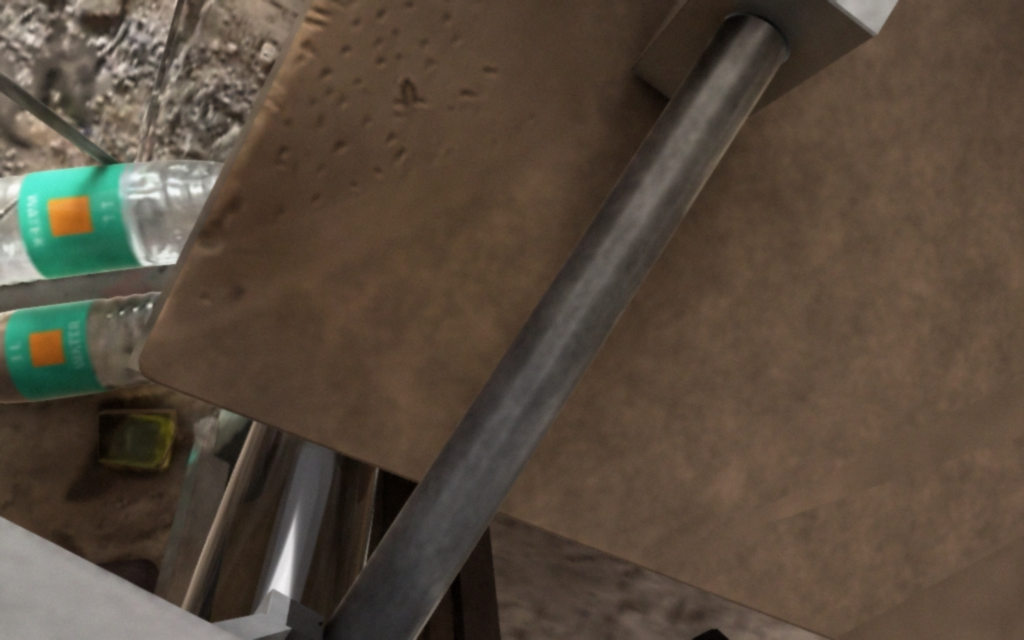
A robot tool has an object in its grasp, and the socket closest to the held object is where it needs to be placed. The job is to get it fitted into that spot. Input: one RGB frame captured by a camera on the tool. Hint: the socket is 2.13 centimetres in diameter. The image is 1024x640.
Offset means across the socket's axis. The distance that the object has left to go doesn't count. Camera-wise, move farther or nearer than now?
Farther
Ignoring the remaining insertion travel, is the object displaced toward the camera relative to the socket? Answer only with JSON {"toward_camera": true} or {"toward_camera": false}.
{"toward_camera": true}
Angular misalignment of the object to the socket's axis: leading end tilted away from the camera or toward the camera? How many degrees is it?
1 degree away
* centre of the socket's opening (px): (754, 40)
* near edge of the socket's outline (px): (768, 18)
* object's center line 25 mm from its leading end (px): (706, 112)
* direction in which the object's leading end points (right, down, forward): [0.55, -0.83, 0.12]
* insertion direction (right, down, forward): [0.54, -0.84, 0.10]
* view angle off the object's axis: 54 degrees
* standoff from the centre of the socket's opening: 3.2 mm
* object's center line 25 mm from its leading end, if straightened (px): (706, 113)
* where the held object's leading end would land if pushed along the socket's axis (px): (758, 32)
